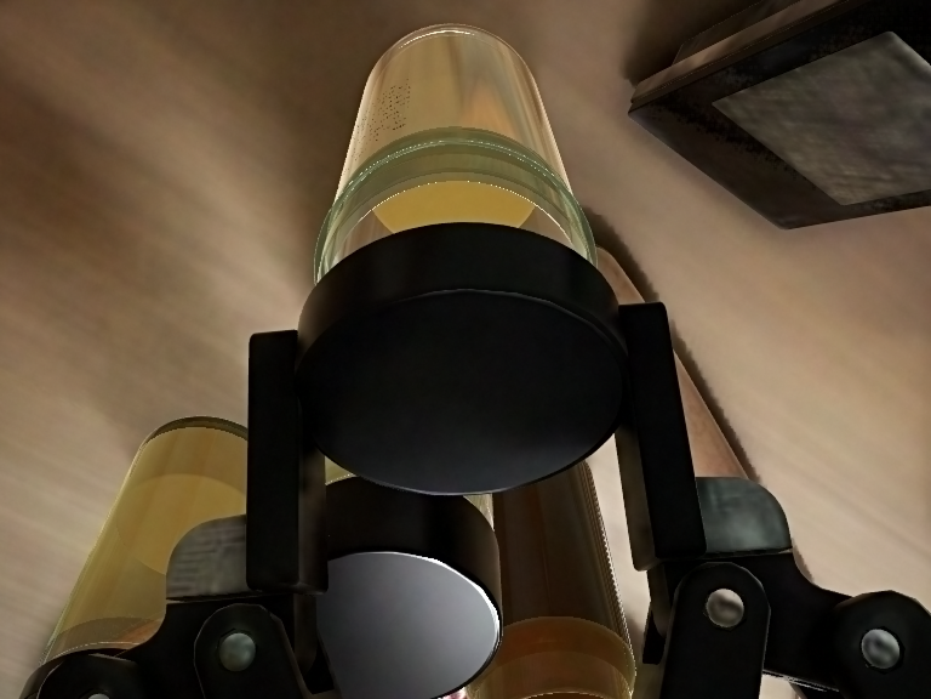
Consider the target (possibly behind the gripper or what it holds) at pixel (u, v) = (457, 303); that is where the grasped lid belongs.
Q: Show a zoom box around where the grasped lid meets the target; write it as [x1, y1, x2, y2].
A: [210, 140, 700, 630]
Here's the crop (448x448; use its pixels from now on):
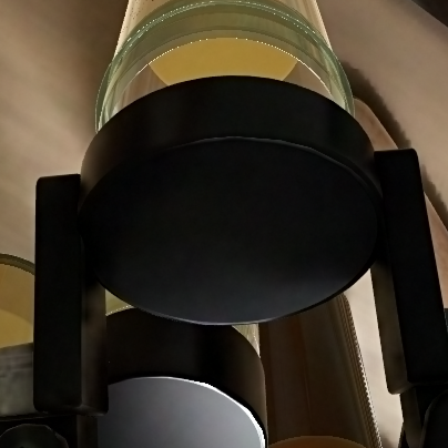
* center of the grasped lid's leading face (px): [229, 188]
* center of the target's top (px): [226, 149]
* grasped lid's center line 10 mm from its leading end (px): [232, 233]
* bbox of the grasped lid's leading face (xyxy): [80, 75, 377, 274]
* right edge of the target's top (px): [355, 145]
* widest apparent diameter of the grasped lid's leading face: 297 px
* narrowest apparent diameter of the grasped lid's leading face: 199 px
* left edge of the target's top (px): [96, 153]
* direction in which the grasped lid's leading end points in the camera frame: [-0.04, -0.75, 0.66]
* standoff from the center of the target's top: 8 mm
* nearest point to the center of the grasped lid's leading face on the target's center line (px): [226, 171]

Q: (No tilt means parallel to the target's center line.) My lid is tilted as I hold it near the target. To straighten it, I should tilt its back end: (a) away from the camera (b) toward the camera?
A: b

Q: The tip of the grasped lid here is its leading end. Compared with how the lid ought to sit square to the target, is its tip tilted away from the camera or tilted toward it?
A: Toward it

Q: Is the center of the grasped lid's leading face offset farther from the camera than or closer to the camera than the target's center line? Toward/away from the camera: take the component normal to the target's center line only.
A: farther
